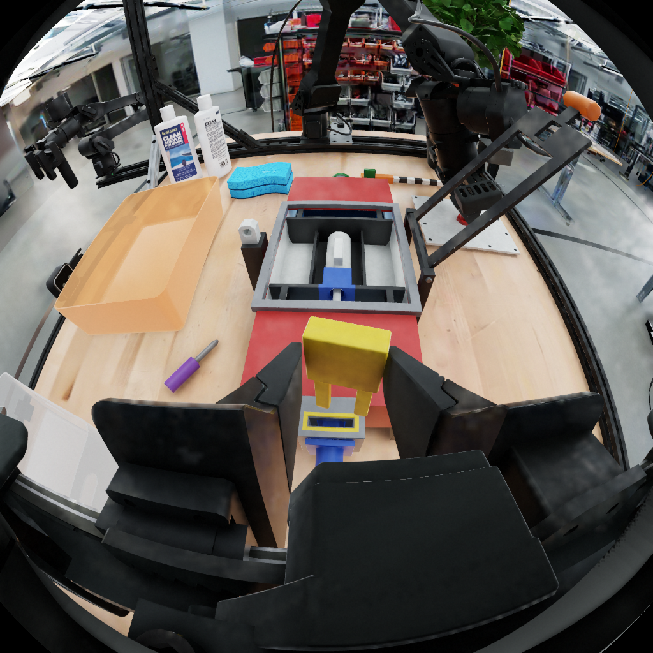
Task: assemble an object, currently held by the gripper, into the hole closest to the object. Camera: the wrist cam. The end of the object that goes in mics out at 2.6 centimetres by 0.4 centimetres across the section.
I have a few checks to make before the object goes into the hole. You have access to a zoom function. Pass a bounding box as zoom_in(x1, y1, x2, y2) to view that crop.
zoom_in(260, 320, 410, 470)
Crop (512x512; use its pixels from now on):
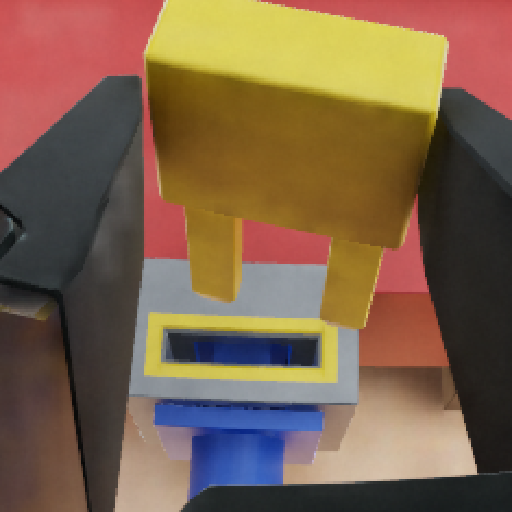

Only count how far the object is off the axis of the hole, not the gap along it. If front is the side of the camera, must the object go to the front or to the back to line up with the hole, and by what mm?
To the back, 2.8 mm.

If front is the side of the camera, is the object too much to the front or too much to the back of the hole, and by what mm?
Too much to the front, 2.8 mm.

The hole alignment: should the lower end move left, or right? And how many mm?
Left, 6.0 mm

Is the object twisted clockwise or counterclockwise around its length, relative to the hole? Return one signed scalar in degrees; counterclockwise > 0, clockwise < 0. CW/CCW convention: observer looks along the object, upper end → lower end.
-12

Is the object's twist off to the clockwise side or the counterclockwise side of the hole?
clockwise

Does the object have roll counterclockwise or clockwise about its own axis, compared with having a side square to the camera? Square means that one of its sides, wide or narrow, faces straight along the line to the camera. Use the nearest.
Clockwise

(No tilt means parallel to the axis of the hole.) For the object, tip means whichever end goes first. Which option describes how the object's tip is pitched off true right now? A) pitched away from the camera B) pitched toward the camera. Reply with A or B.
B

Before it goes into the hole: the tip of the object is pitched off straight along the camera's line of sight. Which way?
Toward the lens

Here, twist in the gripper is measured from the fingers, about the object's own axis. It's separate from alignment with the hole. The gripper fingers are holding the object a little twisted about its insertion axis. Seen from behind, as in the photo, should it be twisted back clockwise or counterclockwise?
Counterclockwise

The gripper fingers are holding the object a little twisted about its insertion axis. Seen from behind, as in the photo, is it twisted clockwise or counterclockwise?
Clockwise

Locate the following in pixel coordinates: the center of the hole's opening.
[241, 348]

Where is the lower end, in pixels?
[279, 310]

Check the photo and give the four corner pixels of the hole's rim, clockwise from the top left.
[163, 327], [322, 333], [321, 368], [160, 361]

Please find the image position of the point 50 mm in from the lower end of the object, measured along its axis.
[293, 109]

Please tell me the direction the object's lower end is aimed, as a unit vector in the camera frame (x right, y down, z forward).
[0.01, 0.67, 0.74]

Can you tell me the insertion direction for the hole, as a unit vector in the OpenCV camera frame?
[0.02, 0.58, 0.82]

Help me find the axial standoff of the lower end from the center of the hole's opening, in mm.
30.0 mm

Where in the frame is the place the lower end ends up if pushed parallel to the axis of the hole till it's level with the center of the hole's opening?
[275, 363]
